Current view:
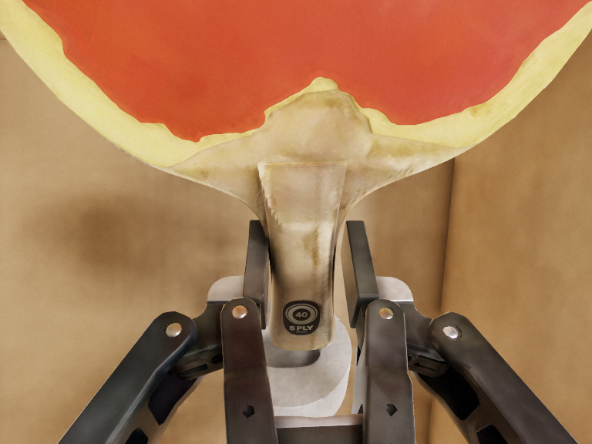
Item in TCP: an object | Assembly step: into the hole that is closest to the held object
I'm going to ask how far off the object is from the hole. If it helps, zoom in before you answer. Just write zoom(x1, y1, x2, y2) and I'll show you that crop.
zoom(110, 100, 420, 410)
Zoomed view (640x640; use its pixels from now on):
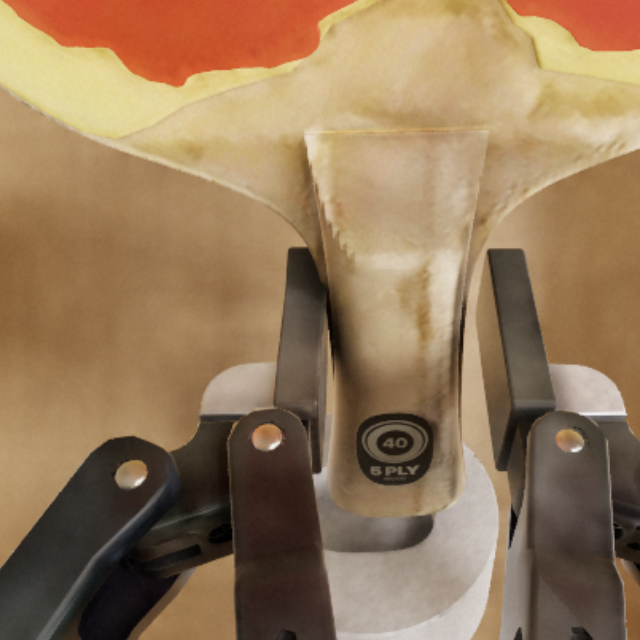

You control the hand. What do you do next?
Tilt the object's rear end 5 deg away from the camera, pivoting on its leading end. Shift the object 0.7 cm left and 0.1 cm away from the camera. Then slide it straight in.
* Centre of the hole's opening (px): (368, 506)
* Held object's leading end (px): (395, 473)
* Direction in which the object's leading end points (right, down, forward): [-0.01, 0.73, 0.68]
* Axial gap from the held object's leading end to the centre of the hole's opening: 1.4 cm
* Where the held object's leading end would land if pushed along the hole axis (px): (395, 508)
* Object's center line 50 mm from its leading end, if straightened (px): (398, 322)
